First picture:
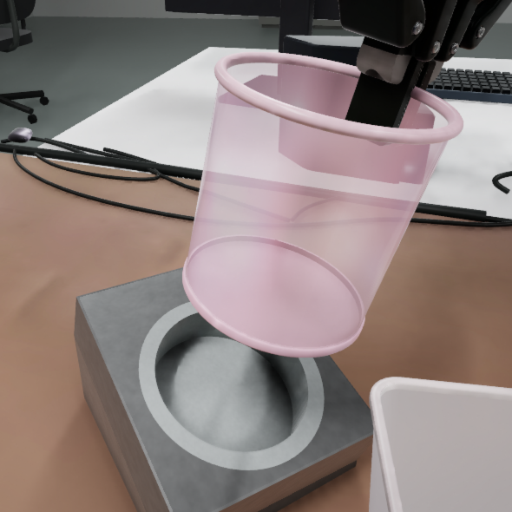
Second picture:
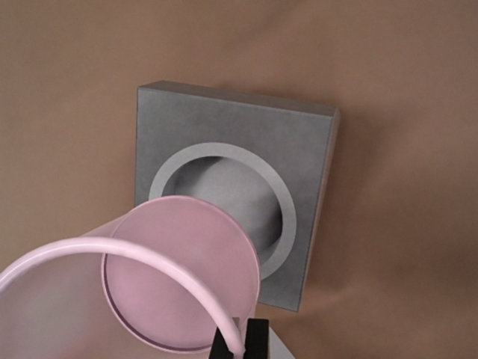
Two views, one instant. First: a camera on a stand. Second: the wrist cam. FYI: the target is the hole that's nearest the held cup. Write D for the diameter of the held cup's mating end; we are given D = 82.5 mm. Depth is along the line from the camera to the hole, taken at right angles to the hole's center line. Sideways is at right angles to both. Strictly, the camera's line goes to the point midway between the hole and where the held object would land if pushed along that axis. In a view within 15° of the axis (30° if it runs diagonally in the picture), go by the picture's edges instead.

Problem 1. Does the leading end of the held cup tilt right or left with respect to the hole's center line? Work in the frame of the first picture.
Right

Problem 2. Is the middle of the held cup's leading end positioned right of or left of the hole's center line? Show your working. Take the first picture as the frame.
Leading end at (271, 291), hole at (231, 373)
Gap along the axis ≈ 70.9 mm
Pushed straight in, it lands at (235, 374)
Its miss has a component of 3.5 px right
Scale that way ≈ 1.9 px/mm
Offset = 3.5 / 1.9 = 1.8 mm
Answer: Right

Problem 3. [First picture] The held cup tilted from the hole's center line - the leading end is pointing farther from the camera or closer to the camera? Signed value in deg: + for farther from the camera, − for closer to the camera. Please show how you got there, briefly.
If it were straight, the held cup would be seen about 43° from end-on
It's seen about 55° from end-on
Its tail end leans 55 - 43 = 12° farther from the camera, so its leading end points closer to the camera
Answer: -12

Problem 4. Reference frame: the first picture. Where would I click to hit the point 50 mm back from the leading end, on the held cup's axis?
(301, 196)

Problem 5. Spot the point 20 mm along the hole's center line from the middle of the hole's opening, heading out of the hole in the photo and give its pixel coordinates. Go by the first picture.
(240, 352)

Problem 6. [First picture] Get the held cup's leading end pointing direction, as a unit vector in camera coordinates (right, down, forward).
[-0.16, 0.87, 0.48]

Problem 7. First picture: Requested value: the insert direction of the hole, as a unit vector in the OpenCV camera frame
[-0.15, 0.74, 0.66]

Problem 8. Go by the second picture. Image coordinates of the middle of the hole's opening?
(219, 218)

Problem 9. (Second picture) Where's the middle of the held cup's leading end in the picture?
(180, 274)

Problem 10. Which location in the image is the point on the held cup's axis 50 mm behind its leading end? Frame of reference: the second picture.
(149, 317)

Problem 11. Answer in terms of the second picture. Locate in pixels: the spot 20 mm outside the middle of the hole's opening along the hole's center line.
(209, 230)

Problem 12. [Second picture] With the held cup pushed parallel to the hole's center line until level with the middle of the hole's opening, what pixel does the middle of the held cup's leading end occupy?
(221, 220)

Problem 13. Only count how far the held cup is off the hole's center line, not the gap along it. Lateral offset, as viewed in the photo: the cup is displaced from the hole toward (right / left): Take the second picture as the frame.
Right
